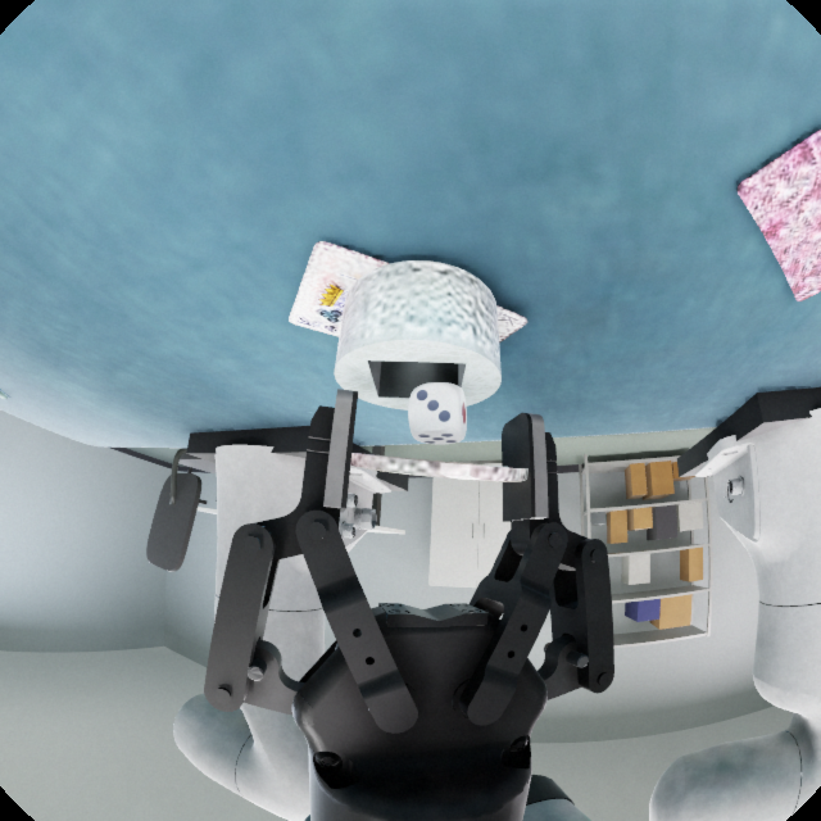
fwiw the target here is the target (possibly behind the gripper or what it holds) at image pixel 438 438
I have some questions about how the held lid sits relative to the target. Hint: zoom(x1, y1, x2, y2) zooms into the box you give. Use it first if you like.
zoom(300, 300, 580, 580)
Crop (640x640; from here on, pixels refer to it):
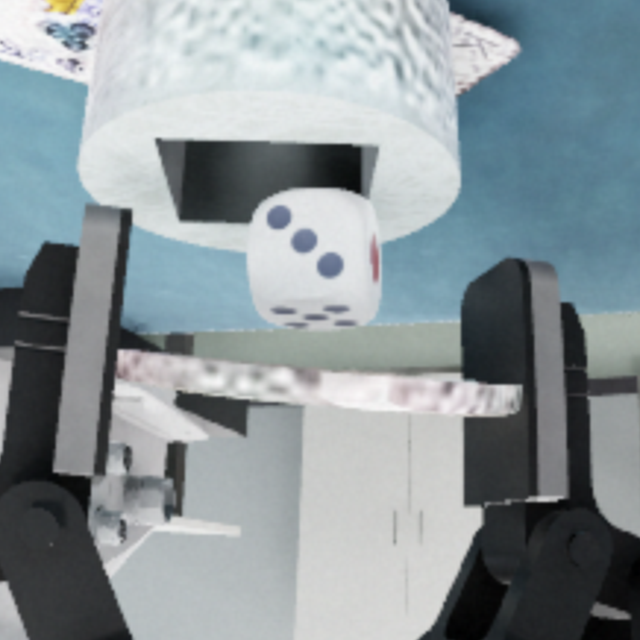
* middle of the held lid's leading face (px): (316, 368)
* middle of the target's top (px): (315, 317)
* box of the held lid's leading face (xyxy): [110, 348, 522, 385]
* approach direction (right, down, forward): [0.05, -0.94, 0.34]
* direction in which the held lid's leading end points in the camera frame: [0.10, -0.99, 0.12]
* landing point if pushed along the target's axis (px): (317, 318)
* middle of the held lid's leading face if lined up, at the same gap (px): (313, 368)

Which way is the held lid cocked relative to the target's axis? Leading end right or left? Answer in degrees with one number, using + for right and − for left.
4

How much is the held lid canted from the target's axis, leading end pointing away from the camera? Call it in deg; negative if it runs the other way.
-13

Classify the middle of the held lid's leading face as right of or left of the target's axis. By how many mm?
0 mm
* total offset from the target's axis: 1 mm
